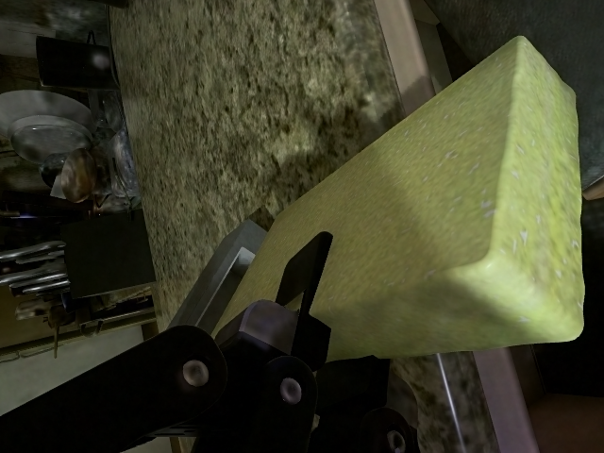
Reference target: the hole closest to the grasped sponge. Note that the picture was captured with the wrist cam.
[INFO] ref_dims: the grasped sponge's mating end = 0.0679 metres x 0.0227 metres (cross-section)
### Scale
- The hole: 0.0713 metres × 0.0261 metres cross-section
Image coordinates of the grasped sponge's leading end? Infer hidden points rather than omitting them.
(265, 288)

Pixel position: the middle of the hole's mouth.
(232, 302)

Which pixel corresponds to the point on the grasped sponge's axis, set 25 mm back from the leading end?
(296, 274)

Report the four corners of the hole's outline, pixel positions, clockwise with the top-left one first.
(241, 249), (270, 270), (223, 362), (187, 341)

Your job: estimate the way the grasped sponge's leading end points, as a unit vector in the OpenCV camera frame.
[-0.53, 0.34, 0.78]

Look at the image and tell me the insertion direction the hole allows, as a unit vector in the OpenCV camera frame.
[-0.53, 0.33, 0.78]

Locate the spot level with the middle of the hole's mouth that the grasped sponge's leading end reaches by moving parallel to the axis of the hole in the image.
(188, 322)

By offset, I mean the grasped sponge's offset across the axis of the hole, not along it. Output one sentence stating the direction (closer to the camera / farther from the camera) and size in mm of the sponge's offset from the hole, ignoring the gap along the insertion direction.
The sponge is 32 mm closer to the camera.

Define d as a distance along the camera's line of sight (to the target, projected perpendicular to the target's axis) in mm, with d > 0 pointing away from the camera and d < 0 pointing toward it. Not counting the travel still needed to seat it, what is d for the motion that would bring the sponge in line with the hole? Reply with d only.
32

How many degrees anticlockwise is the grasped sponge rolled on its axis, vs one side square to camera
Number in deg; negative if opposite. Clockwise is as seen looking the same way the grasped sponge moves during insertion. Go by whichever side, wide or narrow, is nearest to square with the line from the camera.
34.7

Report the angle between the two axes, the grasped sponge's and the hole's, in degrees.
0.6 degrees
